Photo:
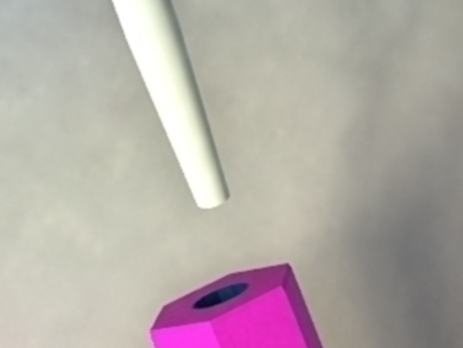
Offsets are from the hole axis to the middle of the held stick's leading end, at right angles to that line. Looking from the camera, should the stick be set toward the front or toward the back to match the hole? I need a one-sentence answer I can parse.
It should be set toward the back.

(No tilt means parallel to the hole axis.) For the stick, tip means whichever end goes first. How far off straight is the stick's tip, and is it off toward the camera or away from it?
15.0°, away from the camera

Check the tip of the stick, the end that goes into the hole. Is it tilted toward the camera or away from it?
Away from it

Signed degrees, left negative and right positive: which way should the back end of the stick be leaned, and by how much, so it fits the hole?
-1.8°

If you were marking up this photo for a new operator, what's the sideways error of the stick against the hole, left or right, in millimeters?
Right, 2.9 mm

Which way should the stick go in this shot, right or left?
It should go left.
